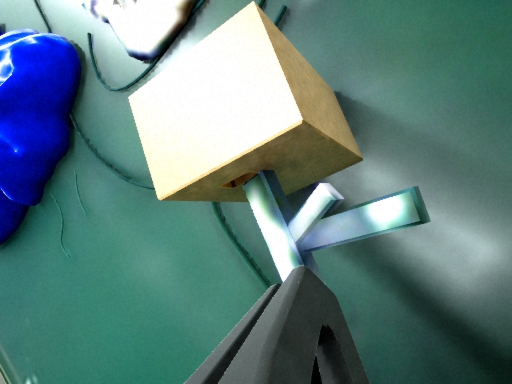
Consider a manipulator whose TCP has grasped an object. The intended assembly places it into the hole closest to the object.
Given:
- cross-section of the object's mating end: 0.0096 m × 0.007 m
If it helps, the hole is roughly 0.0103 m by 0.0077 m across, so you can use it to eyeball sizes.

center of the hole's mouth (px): (240, 180)
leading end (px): (257, 176)
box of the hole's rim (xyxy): [220, 171, 260, 187]
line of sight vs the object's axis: 73°
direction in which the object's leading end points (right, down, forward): [-0.34, -0.91, 0.25]
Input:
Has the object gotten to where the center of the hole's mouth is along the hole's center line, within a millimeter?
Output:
yes
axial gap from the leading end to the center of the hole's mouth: 0.7 mm
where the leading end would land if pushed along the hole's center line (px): (256, 174)
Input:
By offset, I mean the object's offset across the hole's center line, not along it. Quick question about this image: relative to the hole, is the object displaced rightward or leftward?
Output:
It's displaced rightward.
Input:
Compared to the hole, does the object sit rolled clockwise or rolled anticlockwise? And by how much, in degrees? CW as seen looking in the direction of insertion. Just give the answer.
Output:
14° anticlockwise
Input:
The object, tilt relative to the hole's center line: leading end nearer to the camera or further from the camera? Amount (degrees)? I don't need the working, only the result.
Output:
2° further
